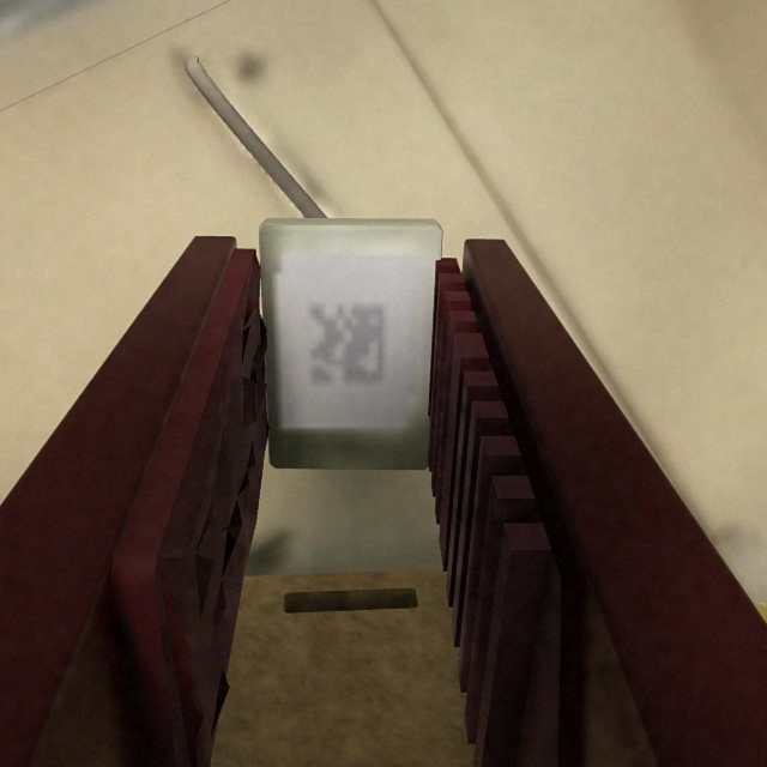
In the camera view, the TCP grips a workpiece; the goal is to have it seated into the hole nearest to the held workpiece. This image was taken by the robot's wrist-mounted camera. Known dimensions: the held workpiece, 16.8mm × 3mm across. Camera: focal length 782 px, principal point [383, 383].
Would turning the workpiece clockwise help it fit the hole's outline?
No.
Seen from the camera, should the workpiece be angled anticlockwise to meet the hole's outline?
Yes
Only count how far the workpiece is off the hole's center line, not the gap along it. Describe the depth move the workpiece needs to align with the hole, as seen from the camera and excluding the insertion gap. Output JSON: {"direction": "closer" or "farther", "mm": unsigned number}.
{"direction": "farther", "mm": 8}
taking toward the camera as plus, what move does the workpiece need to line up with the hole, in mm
-8 mm
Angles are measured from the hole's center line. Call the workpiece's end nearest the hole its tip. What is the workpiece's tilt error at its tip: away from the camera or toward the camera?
The tip is off by 4° toward the camera.
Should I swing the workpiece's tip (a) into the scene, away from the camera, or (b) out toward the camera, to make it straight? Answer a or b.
a
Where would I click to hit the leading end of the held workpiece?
[350, 465]
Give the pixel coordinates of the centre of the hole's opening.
[350, 600]
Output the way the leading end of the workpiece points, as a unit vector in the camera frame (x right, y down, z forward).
[-0.02, 0.91, 0.42]
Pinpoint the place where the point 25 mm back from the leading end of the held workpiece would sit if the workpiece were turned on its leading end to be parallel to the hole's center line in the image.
[350, 235]
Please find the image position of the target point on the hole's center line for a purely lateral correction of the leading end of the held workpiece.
[351, 423]
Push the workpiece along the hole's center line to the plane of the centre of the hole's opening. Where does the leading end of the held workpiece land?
[350, 649]
